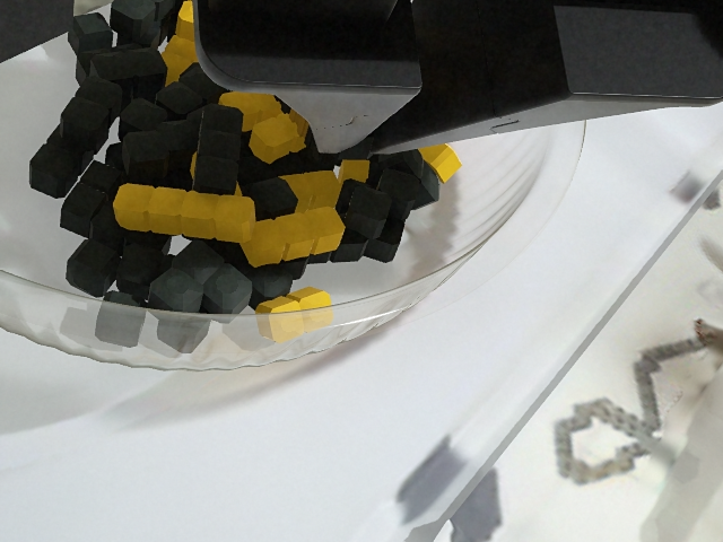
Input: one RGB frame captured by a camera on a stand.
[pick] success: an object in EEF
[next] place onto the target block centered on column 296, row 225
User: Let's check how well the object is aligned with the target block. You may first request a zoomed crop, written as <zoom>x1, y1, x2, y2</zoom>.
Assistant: <zoom>140, 50, 400, 310</zoom>
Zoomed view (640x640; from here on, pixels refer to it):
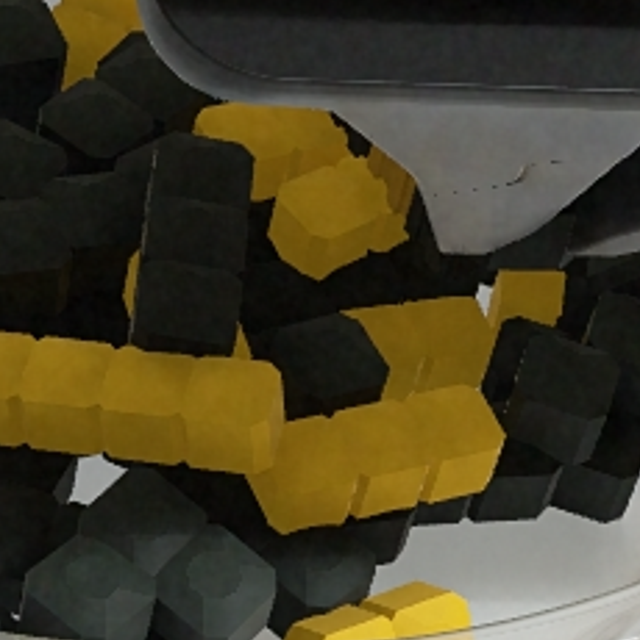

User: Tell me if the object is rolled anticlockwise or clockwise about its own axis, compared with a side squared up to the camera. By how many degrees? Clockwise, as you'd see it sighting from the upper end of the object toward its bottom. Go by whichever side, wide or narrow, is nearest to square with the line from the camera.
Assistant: 22° anticlockwise

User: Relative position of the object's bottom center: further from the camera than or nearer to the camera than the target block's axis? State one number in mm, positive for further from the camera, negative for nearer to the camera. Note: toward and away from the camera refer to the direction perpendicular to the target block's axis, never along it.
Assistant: +4.7

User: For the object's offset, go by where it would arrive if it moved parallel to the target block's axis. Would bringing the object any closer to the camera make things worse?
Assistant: No

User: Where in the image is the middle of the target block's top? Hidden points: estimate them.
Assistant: [385, 430]

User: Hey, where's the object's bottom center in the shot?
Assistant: [514, 231]

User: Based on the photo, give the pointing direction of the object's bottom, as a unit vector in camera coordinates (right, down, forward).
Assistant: [-0.21, 0.60, 0.77]

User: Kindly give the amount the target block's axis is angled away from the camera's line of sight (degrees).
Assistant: 42

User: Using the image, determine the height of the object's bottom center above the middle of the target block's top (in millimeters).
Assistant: 22.1

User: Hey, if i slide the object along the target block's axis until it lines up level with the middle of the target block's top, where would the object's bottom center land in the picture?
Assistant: [454, 409]

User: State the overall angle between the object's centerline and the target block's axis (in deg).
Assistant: 2
